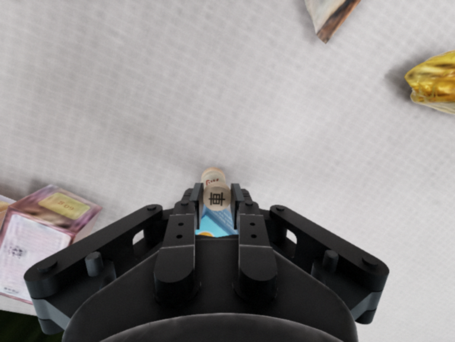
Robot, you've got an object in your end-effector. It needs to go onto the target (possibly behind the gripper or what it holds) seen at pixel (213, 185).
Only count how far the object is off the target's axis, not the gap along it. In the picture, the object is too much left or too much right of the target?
Too much right
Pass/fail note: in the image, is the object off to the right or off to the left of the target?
Off to the right
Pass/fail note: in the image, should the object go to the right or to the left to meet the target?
To the left
